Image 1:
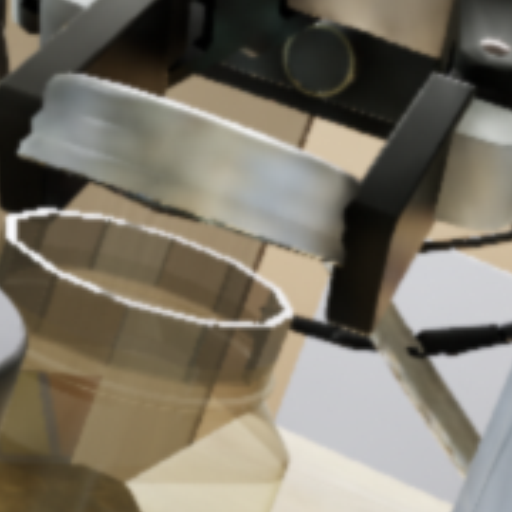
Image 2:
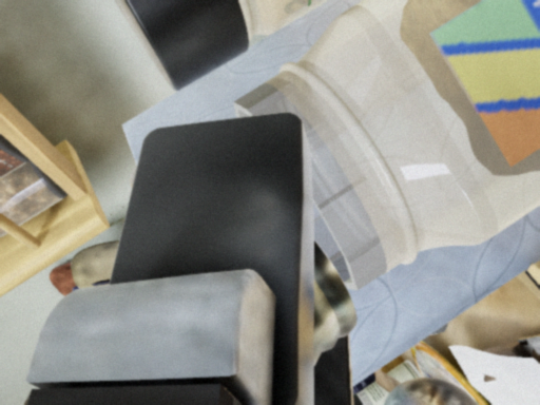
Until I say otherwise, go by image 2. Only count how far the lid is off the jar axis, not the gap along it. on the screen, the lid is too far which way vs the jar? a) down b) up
a
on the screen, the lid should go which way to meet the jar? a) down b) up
b
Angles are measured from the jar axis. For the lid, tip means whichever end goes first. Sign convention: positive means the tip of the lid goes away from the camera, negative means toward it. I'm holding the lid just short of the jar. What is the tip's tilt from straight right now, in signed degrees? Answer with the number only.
10.9
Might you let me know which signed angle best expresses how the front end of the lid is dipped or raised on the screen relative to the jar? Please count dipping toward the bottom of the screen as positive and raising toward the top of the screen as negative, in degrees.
-8.7°
